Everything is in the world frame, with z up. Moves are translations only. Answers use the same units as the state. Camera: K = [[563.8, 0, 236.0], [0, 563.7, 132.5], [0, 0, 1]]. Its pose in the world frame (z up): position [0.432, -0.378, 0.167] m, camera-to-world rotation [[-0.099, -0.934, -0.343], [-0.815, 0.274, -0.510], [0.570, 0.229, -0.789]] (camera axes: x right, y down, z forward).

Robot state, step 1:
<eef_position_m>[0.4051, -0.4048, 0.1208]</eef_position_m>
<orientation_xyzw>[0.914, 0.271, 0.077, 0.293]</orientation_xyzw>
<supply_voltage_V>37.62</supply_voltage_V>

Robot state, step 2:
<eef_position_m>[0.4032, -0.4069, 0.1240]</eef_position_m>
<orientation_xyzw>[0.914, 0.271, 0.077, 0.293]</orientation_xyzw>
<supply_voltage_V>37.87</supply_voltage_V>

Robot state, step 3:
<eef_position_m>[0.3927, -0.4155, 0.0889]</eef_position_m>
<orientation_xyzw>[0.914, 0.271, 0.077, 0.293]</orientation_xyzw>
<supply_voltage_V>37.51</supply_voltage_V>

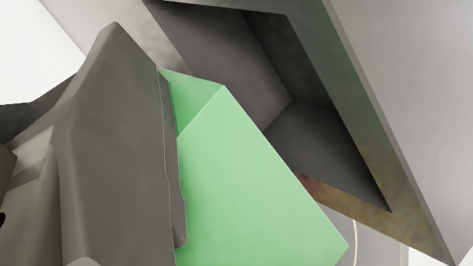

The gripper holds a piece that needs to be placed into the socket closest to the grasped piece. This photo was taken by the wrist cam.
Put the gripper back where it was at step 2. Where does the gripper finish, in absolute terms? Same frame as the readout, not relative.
[0.4032, -0.4069, 0.1240]
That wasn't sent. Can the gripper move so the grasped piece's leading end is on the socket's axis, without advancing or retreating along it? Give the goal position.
[0.3935, -0.4150, 0.0895]
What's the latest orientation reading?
[0.914, 0.271, 0.077, 0.293]
